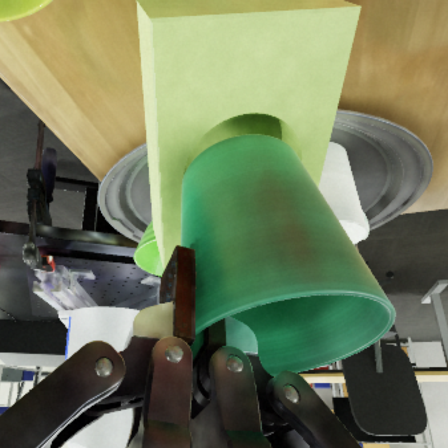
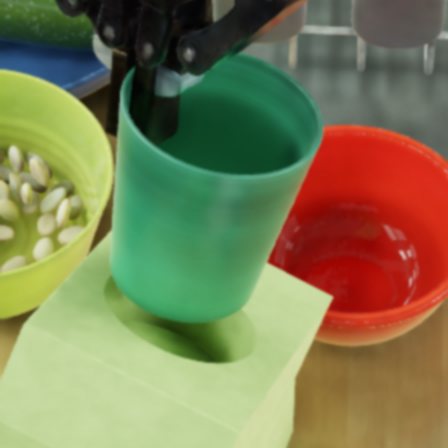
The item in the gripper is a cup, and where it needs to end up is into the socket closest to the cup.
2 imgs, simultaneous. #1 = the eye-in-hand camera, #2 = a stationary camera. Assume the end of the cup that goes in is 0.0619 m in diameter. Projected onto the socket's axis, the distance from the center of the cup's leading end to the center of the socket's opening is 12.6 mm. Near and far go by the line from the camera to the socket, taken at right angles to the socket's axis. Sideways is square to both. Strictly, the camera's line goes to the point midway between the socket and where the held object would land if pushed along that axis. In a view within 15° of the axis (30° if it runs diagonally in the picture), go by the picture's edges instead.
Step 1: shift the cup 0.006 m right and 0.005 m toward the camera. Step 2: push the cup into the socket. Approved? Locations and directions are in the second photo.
Not yet. Swing the cup's tail end 7° right and 14° away from the camera, pivoting on its leading end. Then make that move, and slide it straight in.
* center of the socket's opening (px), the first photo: [243, 172]
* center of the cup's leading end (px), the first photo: [239, 179]
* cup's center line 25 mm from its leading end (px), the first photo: [250, 219]
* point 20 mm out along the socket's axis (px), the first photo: [257, 193]
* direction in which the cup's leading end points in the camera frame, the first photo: [-0.11, -0.80, 0.59]
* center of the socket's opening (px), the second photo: [181, 314]
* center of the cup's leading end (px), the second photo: [181, 275]
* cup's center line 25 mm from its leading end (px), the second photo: [193, 227]
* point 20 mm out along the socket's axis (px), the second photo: [199, 272]
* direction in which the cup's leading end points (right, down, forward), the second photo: [-0.26, 0.75, 0.62]
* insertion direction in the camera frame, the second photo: [-0.41, 0.82, 0.40]
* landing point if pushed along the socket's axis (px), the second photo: [169, 302]
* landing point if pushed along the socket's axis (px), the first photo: [231, 166]
